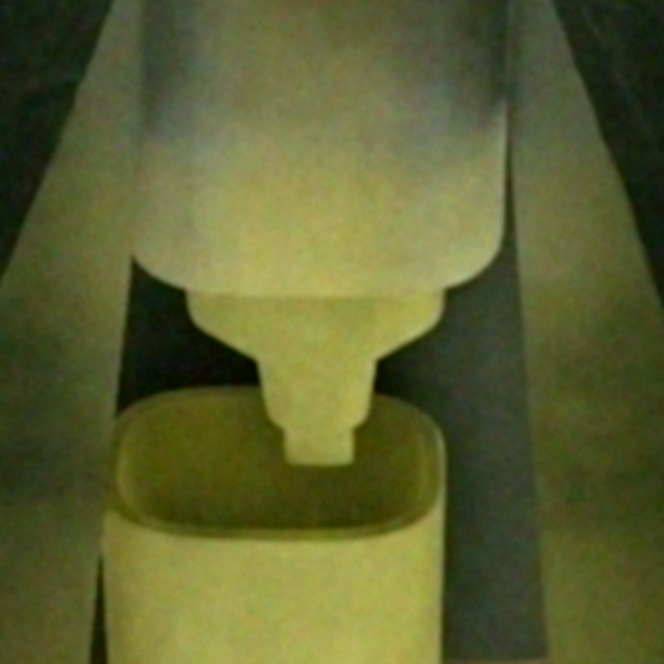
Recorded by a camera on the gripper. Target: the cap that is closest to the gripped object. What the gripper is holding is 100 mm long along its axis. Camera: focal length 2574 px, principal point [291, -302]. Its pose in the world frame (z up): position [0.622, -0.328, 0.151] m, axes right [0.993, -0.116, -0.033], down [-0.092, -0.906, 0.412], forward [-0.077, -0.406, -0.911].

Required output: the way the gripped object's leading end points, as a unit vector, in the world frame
[-0.10, -0.98, -0.14]

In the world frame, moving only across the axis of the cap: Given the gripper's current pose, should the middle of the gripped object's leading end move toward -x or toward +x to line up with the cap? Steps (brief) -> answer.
Move to the right ≈ -3.2 mm, along [0.99, -0.11, -0.04]
Move away from the viewer ≈ 2.4 mm, along [-0.04, 0.00, -1.00]
x: -3.2 × 0.99 + 2.4 × -0.04 = -3.3 mm
So: -x

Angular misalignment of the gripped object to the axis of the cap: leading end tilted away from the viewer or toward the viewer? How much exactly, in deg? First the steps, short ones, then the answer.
Leading end at [318, 457]
30 mm back along its center line: [312, 123]
If it were straight, that would be at [316, 81]
The difference has a component of 37.8 px toward the viewer
At about 8.92 px/mm, that's 37.8 / 8.92 = 4.2 mm
Its rear end leans asin(4.2 / 30) = 8° that way, so its leading end points away from the viewer
So: Away, 8 deg

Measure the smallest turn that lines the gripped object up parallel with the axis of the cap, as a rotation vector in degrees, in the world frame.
[-8, 1, 0]

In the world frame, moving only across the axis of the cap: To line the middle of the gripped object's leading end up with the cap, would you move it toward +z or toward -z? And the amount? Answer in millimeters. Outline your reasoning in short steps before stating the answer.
Move to the right ≈ -3.2 mm, along [0.99, -0.11, -0.04]
Move away from the viewer ≈ 2.4 mm, along [-0.04, 0.00, -1.00]
z: -3.2 × -0.04 + 2.4 × -1.0 = -2.3 mm
So: -z, 2.3 mm

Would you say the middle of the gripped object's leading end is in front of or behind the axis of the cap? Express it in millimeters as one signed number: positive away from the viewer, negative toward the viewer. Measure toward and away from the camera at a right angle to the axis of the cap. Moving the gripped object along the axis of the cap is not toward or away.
-2.4

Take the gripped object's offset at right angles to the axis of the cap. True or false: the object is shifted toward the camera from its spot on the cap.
True
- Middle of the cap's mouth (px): [272, 460]
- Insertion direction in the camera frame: [0.01, 0.91, 0.41]
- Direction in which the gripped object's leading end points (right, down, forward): [0.02, 0.84, 0.54]
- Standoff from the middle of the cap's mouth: 2.3 mm
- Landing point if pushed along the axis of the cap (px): [319, 484]
